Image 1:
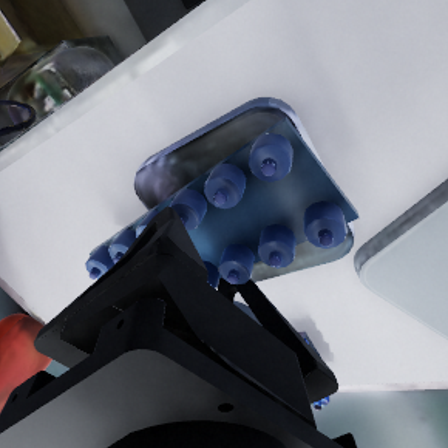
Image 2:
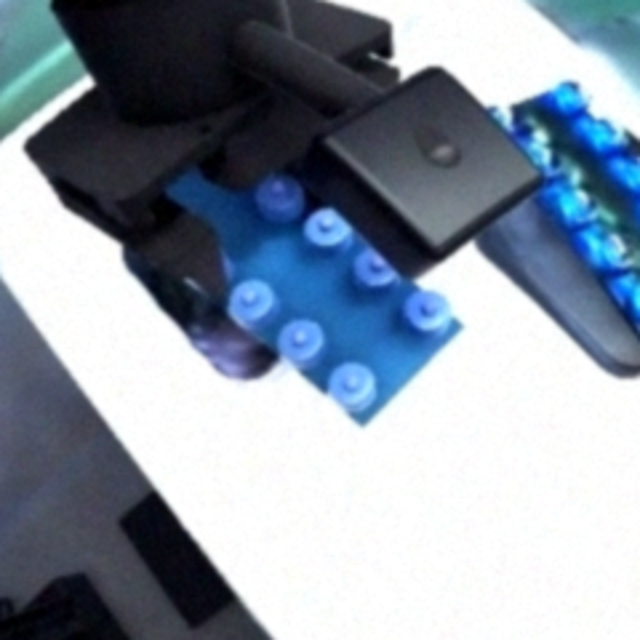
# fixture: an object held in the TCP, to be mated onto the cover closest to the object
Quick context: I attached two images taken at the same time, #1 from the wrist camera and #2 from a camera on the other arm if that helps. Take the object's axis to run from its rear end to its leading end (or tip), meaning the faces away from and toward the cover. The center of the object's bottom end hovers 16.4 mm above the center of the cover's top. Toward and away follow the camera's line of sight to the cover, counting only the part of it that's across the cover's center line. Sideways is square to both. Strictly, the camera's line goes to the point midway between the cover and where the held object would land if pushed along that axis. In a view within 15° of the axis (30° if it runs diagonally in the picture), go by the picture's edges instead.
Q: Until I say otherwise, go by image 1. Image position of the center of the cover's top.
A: (238, 215)

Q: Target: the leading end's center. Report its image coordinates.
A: (201, 233)

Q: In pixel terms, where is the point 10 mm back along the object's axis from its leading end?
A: (196, 244)

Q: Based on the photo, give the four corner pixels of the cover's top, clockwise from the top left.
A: (121, 178), (278, 91), (364, 254), (212, 295)

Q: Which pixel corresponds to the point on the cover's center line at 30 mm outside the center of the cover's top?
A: (230, 246)

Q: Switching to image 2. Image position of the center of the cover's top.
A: (264, 237)

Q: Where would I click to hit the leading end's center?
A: (272, 259)

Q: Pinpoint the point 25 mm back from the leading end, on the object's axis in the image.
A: (262, 239)

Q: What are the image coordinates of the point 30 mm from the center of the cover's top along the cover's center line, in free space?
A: (251, 210)

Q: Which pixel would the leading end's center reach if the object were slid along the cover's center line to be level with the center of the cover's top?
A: (278, 273)

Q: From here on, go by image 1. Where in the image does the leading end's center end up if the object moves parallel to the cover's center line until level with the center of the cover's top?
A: (207, 218)

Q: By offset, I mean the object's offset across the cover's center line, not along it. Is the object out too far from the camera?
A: Yes

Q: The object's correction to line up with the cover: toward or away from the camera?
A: Toward

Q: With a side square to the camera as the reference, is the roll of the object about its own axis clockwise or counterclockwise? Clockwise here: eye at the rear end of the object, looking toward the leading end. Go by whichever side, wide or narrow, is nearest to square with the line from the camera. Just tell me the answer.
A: Clockwise

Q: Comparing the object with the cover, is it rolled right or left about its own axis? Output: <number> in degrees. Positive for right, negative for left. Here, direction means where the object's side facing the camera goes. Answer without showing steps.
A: -8

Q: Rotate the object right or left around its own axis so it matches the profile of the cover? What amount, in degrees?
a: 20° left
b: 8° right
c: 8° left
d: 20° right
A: b

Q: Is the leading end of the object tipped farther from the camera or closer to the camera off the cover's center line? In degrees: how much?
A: Closer, 1°

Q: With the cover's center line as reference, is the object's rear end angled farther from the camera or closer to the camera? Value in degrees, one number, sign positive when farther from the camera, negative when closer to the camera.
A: 1

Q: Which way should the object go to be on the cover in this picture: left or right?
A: right

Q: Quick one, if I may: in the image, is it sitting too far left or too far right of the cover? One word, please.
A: left

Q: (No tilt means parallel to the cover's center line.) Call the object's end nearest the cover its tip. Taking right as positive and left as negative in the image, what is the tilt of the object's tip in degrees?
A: 2°
